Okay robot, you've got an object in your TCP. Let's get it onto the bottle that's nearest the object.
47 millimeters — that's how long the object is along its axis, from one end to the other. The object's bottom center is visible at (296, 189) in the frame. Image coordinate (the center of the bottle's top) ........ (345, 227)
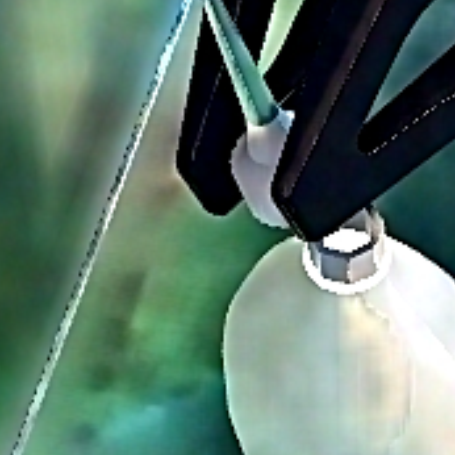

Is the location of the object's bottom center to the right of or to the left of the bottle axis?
Left
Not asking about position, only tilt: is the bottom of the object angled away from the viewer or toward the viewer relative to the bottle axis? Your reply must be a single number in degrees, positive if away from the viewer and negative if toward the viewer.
-7
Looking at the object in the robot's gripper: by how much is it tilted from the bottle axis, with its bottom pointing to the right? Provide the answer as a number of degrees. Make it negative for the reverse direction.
12
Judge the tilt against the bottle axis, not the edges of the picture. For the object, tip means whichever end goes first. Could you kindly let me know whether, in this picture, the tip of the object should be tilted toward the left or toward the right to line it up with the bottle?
The tip should be tilted toward the left.
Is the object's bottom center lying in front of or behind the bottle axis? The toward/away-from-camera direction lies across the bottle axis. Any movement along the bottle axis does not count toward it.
Behind
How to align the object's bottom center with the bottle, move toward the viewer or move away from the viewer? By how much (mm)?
Toward, 5.1 mm
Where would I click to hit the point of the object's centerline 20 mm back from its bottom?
(259, 107)
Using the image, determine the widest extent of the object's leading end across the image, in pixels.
103 px
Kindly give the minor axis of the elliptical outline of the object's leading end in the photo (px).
74 px
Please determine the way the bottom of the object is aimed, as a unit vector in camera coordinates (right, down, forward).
[0.28, 0.61, 0.74]
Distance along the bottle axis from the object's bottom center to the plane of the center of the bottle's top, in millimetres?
4.4 mm
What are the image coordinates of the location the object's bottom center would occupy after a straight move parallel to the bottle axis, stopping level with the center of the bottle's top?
(298, 204)
